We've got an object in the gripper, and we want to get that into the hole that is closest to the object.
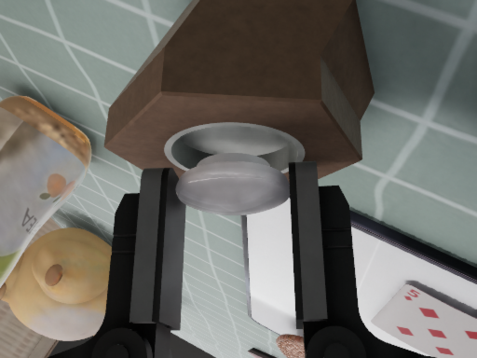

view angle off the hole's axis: 66°
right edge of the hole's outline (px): [297, 157]
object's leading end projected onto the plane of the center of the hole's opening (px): [233, 151]

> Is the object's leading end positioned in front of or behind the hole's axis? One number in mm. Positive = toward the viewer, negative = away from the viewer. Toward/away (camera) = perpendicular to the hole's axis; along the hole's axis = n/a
2.0

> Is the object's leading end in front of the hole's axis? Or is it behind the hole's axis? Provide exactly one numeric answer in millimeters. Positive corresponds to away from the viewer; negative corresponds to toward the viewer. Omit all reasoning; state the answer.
-2.0
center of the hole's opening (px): [234, 154]
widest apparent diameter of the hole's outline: 126 px
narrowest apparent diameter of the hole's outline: 52 px
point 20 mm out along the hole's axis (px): [232, 226]

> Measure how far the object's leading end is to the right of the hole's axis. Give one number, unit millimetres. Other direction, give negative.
-0.2

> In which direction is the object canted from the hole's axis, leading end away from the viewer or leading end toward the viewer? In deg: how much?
0°
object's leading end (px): [233, 167]
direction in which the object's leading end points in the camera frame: [0.00, -0.93, 0.37]

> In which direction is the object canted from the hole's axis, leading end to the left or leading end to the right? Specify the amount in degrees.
2° left

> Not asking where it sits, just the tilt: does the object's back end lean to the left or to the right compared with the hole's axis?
right
